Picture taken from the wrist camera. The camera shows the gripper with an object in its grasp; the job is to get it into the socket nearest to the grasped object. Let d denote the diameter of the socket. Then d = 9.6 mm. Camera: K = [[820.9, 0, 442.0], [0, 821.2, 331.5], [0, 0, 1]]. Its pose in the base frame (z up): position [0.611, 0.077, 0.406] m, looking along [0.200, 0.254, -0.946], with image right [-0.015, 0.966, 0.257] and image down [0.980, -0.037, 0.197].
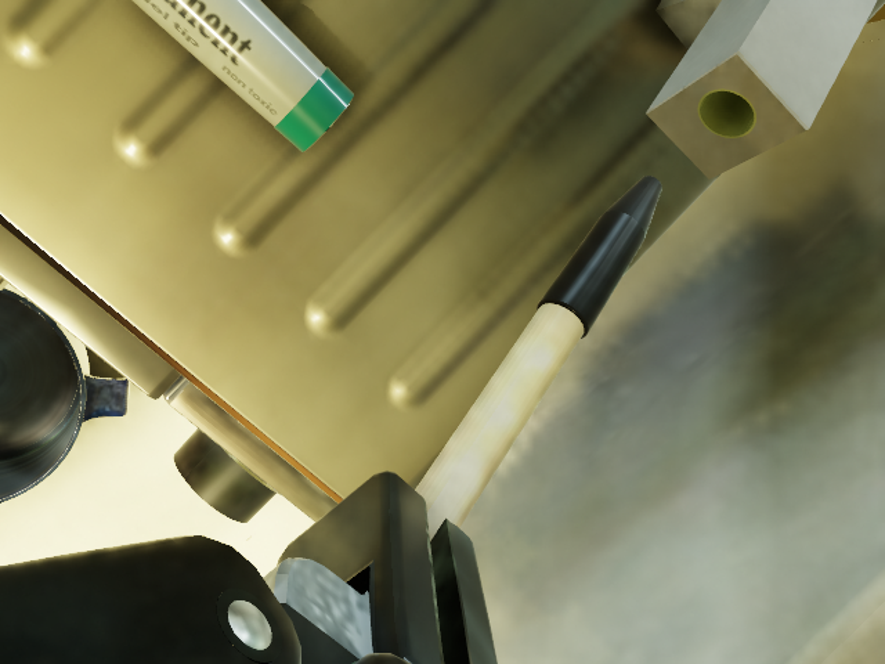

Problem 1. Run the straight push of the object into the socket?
No. Move the object 4.7 mm to the right and 6.9 mm toward the viewer. Then push it straight in.

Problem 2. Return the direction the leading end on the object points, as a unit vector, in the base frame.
[-0.62, 0.66, -0.42]

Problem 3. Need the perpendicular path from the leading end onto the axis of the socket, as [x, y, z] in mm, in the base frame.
[-2.0, 2.9, 7.6]

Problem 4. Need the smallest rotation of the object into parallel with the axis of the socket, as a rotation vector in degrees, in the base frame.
[0, 1, 1]

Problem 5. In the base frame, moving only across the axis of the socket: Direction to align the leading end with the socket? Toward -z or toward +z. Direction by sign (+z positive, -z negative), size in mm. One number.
7.6

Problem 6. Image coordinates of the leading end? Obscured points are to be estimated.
(651, 183)

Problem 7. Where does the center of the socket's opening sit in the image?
(726, 114)

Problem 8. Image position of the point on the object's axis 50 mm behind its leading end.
(509, 399)

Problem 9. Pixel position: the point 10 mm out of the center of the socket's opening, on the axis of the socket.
(704, 150)

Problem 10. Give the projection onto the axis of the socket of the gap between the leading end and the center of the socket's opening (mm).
15.9 mm

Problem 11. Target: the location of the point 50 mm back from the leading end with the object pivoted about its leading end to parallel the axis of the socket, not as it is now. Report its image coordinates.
(512, 403)
